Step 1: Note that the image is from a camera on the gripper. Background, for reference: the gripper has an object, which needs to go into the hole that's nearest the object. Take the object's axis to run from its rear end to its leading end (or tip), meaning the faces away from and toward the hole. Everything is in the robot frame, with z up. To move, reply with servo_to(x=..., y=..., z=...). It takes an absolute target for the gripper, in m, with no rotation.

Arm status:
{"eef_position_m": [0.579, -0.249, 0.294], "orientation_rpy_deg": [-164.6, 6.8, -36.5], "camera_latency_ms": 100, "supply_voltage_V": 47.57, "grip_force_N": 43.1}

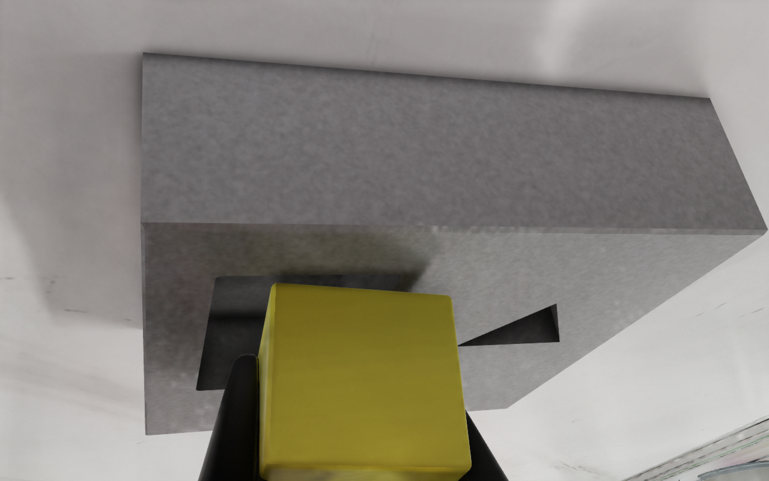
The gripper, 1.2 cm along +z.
servo_to(x=0.579, y=-0.249, z=0.306)
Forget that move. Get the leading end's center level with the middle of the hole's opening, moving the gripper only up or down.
servo_to(x=0.579, y=-0.249, z=0.289)
